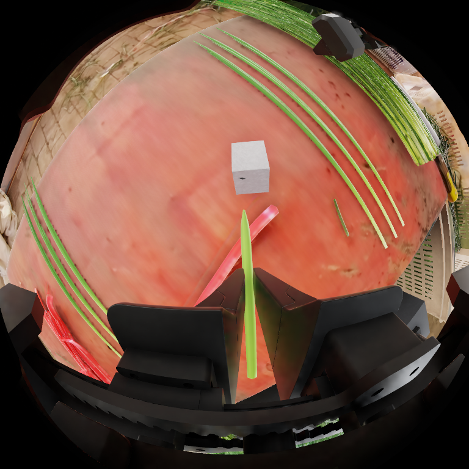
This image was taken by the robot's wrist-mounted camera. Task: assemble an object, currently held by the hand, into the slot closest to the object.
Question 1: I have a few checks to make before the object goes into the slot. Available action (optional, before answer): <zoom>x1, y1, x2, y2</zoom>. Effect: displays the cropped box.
<zoom>190, 160, 290, 260</zoom>
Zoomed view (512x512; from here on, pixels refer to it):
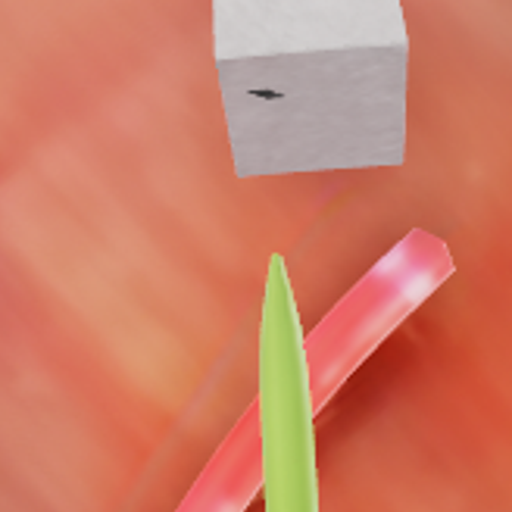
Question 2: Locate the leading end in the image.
(276, 253)
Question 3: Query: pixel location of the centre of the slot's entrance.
(267, 94)
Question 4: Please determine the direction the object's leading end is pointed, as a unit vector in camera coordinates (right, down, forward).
[-0.03, -0.89, 0.46]
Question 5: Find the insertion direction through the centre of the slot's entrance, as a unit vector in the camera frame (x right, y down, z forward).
[-0.02, -0.89, 0.45]
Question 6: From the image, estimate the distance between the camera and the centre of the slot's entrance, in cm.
15.3 cm
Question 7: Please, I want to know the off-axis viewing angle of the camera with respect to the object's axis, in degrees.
55.1
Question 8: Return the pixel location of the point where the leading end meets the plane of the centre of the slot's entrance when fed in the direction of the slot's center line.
(267, 103)
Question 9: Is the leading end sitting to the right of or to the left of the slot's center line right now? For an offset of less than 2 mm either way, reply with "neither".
neither
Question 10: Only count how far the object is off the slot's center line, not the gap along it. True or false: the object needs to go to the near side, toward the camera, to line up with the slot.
True
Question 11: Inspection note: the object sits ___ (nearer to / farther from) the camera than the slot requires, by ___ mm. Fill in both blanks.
Farther from, 2.1 mm
